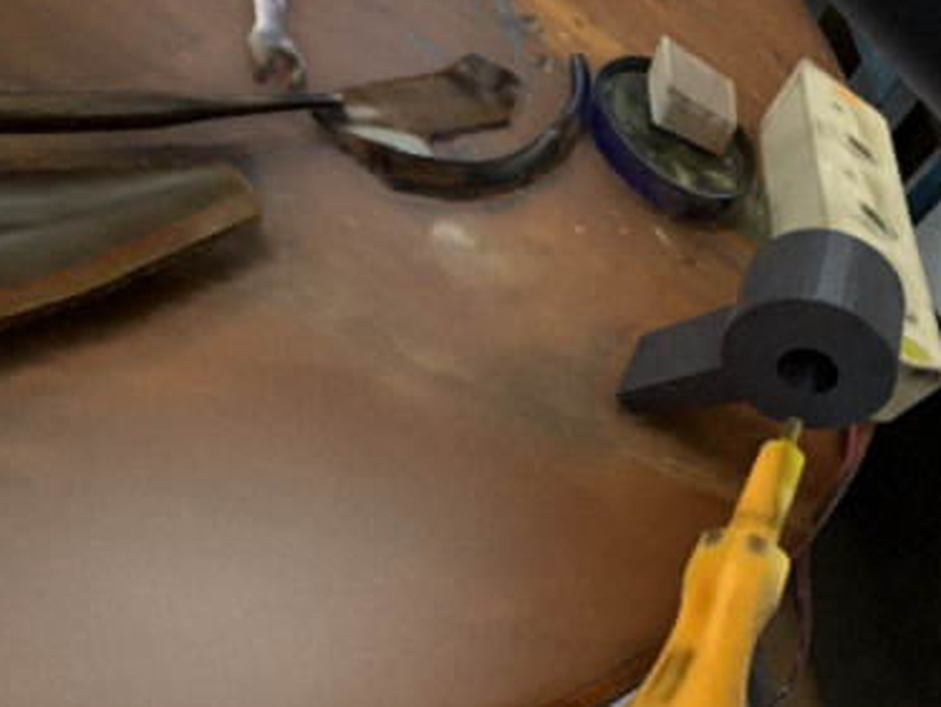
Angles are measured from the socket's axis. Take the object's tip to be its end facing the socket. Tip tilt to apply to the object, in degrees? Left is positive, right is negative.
+6°

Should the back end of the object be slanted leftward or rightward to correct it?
It should be slanted rightward.

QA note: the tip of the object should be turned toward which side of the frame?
Left
